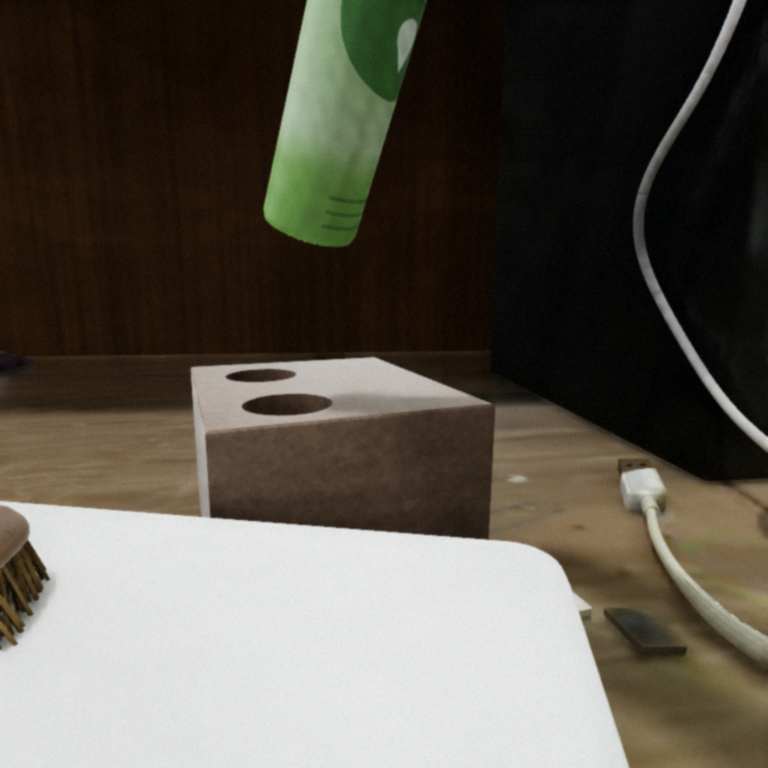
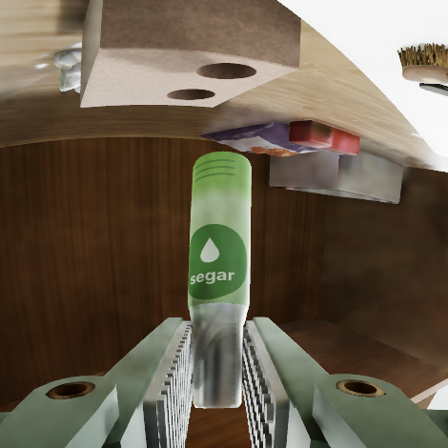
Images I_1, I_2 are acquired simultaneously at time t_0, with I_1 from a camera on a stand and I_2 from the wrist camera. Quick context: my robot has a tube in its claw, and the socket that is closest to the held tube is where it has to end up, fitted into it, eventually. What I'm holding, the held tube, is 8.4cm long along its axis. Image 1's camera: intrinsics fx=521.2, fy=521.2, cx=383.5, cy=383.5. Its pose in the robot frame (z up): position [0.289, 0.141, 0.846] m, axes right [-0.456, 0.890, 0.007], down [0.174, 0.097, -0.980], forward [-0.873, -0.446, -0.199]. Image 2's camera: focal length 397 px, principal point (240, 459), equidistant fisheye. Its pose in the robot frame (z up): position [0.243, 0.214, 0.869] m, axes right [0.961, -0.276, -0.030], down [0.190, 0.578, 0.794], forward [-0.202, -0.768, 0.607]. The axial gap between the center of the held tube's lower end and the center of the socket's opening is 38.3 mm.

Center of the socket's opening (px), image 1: (288, 403)
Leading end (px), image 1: (308, 230)
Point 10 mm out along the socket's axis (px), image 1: (286, 361)
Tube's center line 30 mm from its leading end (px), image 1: (348, 69)
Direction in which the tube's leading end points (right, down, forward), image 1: [-0.31, 0.81, 0.50]
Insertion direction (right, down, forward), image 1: [-0.01, 0.98, 0.20]
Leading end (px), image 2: (222, 163)
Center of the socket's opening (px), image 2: (226, 71)
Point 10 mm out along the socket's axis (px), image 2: (225, 95)
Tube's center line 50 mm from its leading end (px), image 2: (221, 299)
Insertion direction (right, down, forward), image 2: [0.03, -0.79, -0.61]
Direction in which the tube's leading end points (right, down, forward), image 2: [0.00, -0.98, -0.19]
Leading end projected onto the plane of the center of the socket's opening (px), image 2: (225, 64)
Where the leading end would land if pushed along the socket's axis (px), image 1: (312, 410)
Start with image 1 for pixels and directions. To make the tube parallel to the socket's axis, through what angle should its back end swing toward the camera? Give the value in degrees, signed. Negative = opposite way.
-23
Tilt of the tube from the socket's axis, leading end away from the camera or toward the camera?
Away
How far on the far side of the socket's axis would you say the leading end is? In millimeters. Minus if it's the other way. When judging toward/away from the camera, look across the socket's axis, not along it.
-7
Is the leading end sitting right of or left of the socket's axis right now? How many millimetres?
Right, 5 mm
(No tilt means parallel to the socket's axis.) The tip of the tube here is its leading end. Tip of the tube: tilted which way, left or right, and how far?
14° to the left
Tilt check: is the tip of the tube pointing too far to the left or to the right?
left
